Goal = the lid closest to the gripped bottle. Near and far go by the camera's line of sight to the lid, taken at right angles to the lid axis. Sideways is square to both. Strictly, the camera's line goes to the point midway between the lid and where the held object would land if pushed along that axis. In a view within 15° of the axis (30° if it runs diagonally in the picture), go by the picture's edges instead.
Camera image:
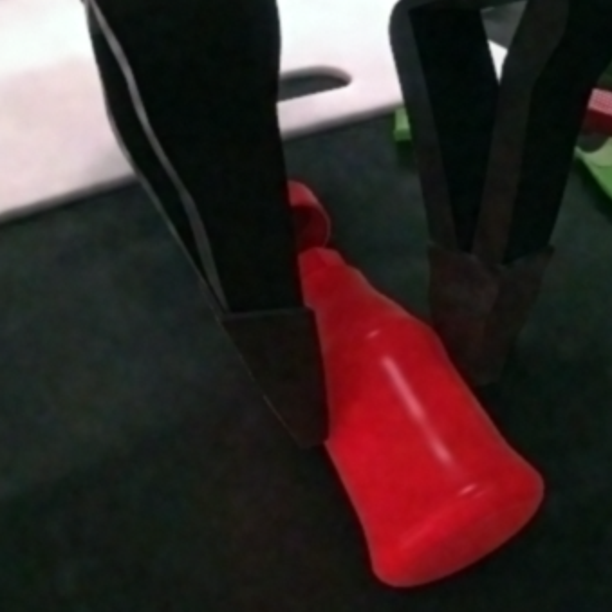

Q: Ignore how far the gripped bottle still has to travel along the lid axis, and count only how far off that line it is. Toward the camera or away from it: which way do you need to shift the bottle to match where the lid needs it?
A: Toward
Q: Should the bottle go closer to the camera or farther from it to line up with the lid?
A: Closer
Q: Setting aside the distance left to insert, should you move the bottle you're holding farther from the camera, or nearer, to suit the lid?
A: Nearer
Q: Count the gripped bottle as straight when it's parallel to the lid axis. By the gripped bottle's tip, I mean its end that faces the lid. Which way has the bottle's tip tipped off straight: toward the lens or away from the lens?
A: Toward the lens, by 2°.
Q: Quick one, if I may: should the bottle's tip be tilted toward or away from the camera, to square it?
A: Away
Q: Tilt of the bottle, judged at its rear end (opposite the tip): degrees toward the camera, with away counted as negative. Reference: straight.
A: -2°
